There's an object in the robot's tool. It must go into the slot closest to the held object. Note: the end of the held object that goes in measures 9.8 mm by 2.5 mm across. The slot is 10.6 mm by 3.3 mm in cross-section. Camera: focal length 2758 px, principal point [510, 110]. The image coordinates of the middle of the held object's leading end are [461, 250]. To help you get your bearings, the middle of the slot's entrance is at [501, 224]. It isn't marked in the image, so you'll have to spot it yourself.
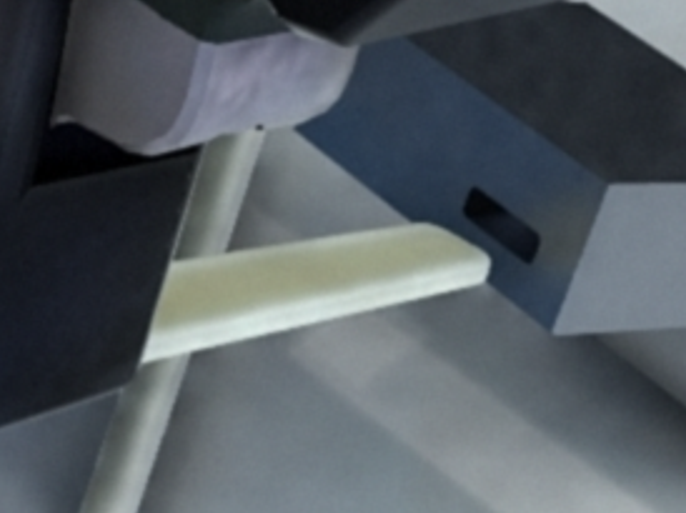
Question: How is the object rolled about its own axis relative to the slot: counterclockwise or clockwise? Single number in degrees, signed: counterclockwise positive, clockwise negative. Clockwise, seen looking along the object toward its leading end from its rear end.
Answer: 2
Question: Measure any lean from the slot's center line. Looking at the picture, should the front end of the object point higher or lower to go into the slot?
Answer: lower
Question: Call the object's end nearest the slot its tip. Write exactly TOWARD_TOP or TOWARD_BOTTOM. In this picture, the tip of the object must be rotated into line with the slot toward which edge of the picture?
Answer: TOWARD_BOTTOM
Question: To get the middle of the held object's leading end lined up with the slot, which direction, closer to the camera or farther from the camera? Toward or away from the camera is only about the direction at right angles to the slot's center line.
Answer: closer
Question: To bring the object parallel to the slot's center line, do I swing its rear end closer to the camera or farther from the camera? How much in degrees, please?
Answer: 11° farther
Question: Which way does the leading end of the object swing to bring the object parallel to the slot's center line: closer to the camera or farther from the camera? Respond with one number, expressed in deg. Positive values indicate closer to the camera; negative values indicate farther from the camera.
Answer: 11
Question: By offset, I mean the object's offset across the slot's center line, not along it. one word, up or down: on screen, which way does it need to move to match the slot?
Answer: up
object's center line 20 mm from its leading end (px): [333, 275]
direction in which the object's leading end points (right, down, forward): [0.55, -0.07, 0.83]
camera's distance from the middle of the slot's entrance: 26.2 cm
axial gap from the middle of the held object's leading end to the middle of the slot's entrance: 4 mm
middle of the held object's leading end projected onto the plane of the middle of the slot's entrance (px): [492, 249]
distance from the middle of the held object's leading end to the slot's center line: 3 mm
